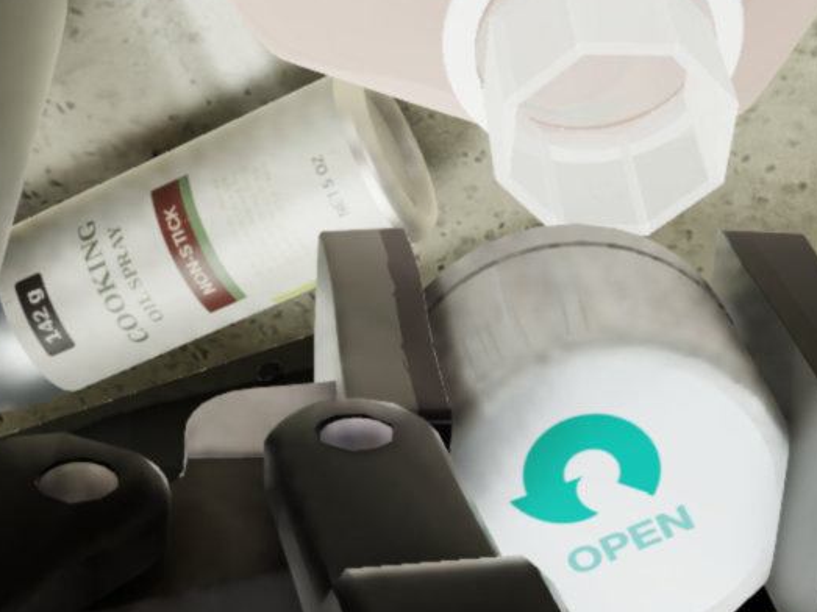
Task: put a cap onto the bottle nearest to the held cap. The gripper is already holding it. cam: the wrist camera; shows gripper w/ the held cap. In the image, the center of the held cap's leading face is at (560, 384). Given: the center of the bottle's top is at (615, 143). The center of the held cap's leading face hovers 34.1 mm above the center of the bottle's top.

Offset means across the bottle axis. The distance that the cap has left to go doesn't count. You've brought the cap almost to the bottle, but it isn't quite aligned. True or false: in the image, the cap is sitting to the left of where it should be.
True
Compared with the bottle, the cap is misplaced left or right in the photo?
Left
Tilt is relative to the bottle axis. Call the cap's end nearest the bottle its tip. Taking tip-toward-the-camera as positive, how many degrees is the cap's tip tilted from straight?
-12 degrees
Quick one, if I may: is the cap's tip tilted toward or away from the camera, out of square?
Away
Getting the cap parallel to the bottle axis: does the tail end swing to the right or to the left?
left
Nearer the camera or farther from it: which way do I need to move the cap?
Nearer the camera.
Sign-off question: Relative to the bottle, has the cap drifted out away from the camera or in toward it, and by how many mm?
Out away from the camera, 1 mm
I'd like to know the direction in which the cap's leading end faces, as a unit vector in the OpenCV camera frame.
[0.03, -0.42, 0.91]
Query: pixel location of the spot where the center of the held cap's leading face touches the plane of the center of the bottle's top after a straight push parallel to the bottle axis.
(522, 171)
